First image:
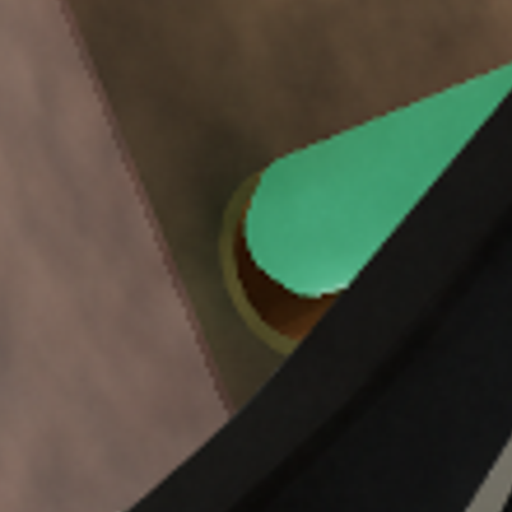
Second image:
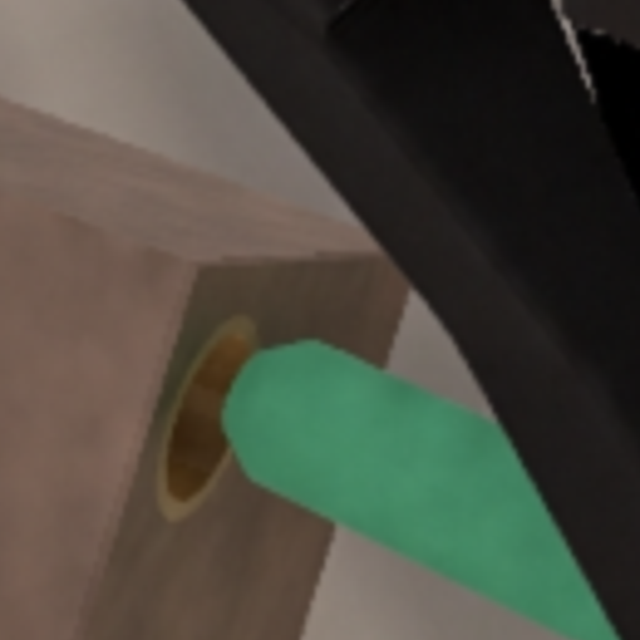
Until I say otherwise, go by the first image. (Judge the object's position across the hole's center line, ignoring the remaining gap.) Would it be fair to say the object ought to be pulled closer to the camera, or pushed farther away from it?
pushed

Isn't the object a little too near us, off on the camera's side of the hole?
Yes

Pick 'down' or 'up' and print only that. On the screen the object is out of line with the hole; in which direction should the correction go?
down

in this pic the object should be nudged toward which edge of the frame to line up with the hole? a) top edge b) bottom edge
b

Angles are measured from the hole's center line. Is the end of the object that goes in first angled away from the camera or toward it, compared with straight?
toward

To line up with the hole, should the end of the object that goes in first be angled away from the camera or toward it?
away

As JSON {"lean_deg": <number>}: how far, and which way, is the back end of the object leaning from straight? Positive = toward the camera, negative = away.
{"lean_deg": -4}

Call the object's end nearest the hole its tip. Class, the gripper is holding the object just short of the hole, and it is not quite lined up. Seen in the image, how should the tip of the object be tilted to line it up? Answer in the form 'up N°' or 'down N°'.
down 5°

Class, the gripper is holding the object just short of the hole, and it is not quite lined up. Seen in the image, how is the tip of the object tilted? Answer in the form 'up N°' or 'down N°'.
up 5°

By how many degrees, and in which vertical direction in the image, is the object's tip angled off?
5° up
